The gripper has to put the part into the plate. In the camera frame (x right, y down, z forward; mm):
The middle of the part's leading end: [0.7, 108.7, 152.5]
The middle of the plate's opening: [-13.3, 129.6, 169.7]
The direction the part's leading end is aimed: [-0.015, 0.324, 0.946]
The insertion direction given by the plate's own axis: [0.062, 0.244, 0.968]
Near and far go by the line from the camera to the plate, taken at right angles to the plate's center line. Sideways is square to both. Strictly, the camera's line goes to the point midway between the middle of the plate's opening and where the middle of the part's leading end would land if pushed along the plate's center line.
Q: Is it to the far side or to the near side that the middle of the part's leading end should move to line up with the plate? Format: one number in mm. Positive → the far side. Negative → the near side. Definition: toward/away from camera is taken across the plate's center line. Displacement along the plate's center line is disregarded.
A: 19
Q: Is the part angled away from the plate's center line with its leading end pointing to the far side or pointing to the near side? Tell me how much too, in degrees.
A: 6° to the far side
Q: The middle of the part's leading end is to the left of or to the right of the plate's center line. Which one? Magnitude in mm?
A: 11 mm right
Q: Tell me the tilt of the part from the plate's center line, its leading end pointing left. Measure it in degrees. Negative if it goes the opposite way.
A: 3
